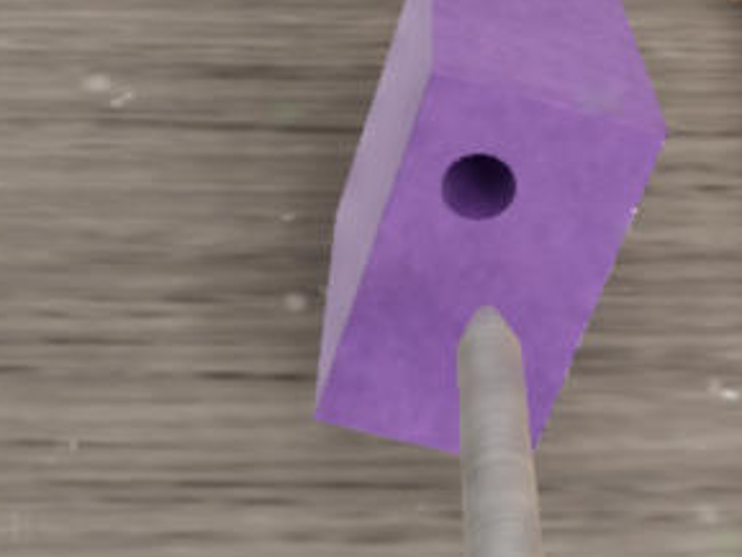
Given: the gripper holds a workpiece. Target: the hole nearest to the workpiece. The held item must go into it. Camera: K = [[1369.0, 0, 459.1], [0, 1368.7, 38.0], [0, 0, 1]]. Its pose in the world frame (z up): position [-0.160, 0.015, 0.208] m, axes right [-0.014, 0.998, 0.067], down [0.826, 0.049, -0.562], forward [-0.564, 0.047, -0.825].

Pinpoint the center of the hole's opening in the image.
(478, 187)

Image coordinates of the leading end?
(486, 312)

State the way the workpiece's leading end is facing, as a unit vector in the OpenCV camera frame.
[-0.03, -0.40, 0.92]

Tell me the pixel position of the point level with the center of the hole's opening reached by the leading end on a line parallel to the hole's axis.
(479, 214)

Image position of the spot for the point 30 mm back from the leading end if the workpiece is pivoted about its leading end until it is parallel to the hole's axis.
(502, 536)

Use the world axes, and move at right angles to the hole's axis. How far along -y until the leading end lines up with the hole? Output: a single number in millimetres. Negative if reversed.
0

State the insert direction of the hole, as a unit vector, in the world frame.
[-0.84, 0.00, -0.54]

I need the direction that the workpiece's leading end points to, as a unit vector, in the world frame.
[-0.85, 0.00, -0.53]

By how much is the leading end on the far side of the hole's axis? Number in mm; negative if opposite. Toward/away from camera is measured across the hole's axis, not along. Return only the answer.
+3
